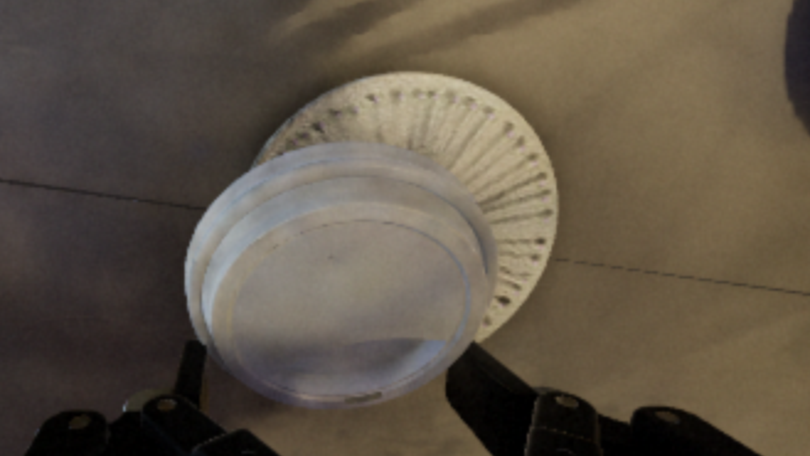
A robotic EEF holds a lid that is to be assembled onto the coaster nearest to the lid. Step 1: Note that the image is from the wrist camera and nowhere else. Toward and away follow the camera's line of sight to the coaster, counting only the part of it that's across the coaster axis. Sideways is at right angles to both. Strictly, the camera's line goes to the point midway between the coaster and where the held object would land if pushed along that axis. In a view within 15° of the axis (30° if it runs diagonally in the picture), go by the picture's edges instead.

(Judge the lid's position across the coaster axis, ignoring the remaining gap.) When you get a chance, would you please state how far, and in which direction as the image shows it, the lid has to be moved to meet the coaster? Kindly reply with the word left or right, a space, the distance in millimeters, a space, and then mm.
right 22 mm

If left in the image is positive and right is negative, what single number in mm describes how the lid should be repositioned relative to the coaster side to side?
-22 mm

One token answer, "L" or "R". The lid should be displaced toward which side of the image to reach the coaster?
R

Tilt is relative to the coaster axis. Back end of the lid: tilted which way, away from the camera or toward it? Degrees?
Away from the camera, 12°

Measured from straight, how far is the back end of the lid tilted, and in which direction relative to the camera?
12°, away from the camera

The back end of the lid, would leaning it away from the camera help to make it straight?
No
